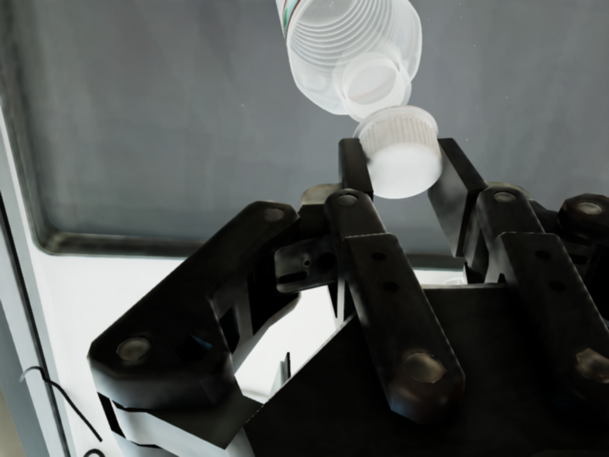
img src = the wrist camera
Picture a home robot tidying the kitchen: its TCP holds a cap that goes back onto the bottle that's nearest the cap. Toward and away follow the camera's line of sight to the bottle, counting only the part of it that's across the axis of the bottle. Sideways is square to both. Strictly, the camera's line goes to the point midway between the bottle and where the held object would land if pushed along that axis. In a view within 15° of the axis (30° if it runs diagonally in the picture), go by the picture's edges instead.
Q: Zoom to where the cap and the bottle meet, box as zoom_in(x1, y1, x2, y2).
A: zoom_in(280, 20, 480, 220)
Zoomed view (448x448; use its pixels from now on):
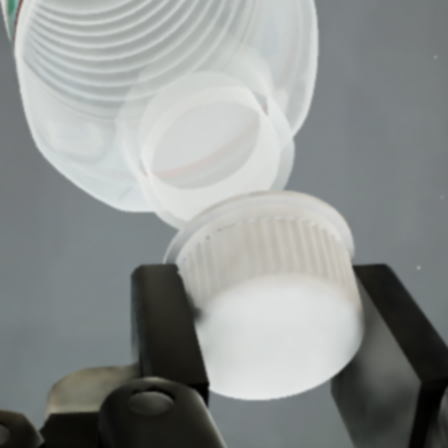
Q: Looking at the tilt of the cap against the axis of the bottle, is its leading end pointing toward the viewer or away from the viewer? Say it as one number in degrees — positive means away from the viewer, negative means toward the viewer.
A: -12.2
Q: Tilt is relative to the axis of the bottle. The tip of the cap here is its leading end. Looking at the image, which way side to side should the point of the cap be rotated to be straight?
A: Left
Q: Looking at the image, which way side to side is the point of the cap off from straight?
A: Right
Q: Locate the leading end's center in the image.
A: (256, 260)
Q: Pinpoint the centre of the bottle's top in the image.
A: (215, 165)
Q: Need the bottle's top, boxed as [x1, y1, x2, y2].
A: [149, 101, 280, 224]
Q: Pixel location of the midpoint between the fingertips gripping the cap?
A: (254, 323)
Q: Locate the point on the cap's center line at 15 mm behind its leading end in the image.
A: (271, 338)
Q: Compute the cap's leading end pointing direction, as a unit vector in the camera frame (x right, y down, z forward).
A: [-0.03, -0.81, 0.58]
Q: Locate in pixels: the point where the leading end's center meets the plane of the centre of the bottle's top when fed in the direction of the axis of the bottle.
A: (211, 163)
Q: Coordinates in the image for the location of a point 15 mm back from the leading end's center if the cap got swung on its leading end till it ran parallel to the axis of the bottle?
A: (282, 314)
